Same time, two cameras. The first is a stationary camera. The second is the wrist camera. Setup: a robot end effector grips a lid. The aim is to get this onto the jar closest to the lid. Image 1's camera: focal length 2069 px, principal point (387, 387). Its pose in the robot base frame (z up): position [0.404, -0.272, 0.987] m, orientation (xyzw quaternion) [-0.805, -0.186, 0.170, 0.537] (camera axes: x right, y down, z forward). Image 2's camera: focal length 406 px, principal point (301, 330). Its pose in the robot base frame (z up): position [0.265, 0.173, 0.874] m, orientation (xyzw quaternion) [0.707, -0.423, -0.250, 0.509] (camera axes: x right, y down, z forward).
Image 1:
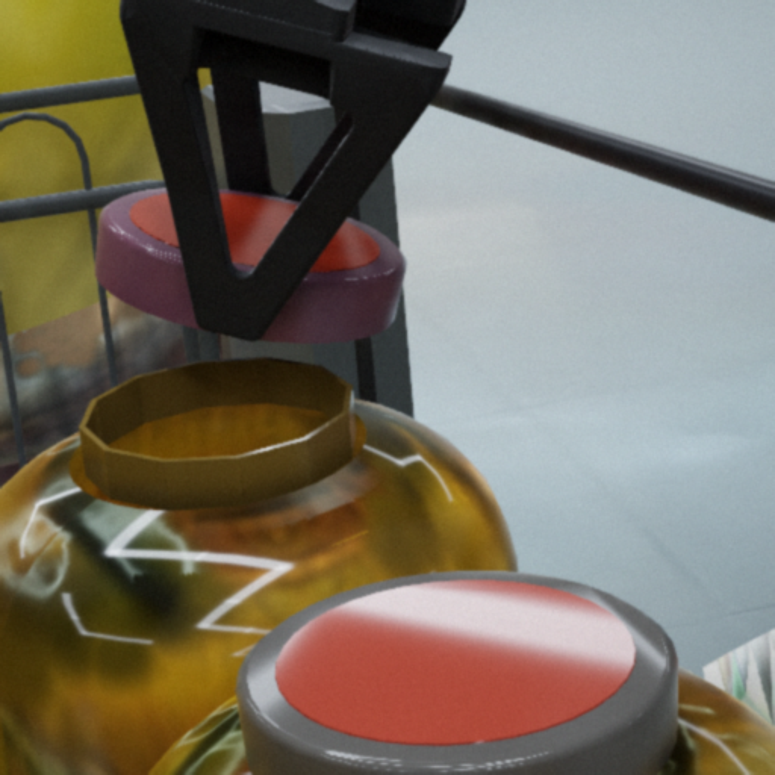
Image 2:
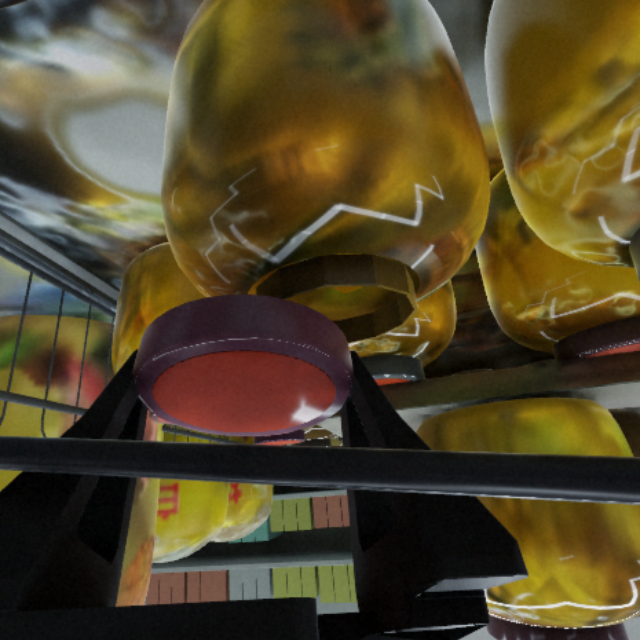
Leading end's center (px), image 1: (246, 289)
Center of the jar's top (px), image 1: (217, 406)
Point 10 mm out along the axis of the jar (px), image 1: (212, 365)
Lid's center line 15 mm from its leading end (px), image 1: (255, 229)
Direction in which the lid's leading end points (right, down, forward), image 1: [-0.18, 0.93, 0.33]
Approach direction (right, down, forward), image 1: [0.07, 0.93, 0.36]
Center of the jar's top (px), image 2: (336, 320)
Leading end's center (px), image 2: (247, 360)
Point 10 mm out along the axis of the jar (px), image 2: (339, 344)
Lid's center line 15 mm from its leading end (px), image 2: (246, 399)
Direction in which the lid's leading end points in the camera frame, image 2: [-0.05, -0.81, 0.58]
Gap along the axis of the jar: 15.7 mm
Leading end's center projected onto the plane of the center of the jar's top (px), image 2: (246, 319)
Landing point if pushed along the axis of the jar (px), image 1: (252, 351)
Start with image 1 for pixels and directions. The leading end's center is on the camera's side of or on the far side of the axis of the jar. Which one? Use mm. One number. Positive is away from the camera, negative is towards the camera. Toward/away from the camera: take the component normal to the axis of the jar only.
33.5
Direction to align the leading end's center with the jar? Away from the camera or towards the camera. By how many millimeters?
Towards, 33.5 mm
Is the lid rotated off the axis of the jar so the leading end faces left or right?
Left
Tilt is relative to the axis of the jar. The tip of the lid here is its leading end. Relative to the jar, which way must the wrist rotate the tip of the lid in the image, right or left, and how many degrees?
Right, 14 degrees
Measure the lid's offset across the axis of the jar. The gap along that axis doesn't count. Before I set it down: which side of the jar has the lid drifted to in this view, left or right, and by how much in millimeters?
Right, 9.6 millimeters
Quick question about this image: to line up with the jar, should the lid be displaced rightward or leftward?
It should be displaced leftward.
